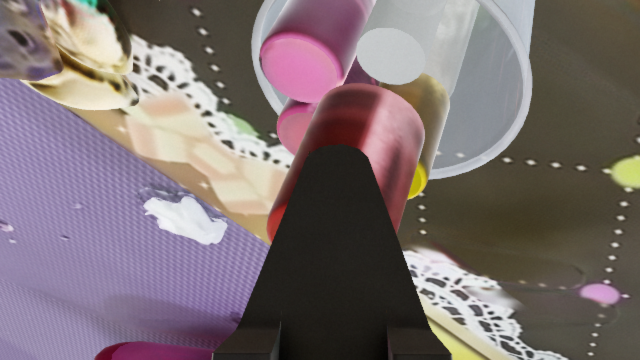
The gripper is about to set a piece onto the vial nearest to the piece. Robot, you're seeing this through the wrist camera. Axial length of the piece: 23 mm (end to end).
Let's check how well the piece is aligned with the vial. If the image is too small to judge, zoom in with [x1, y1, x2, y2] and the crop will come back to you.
[250, 0, 500, 250]
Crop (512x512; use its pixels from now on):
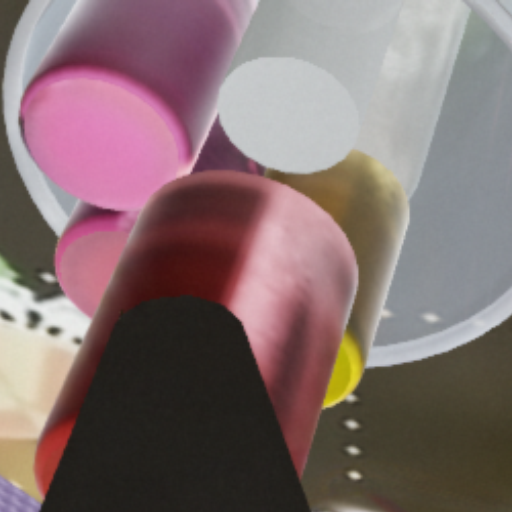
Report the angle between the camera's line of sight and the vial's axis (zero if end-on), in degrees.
41°
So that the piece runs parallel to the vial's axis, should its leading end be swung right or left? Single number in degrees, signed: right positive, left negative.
0
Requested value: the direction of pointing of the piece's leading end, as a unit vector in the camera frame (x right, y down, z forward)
[0.30, -0.73, 0.62]
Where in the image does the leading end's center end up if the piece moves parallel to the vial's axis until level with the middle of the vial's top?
(316, 73)
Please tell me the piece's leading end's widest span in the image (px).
229 px
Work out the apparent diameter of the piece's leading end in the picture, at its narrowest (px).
158 px
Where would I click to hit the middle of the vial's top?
(287, 116)
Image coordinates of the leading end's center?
(245, 259)
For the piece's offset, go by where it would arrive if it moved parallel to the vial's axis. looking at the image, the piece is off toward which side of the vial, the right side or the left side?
the right side
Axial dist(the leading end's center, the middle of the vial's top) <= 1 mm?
No
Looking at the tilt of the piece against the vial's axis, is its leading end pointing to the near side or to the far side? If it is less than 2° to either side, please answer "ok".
ok
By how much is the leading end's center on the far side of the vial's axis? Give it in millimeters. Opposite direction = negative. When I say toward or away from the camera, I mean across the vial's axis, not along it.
-5.4
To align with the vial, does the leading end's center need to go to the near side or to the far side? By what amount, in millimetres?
Far side, 5.4 mm
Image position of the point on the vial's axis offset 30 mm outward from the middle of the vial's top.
(187, 371)
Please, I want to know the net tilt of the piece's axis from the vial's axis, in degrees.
0°
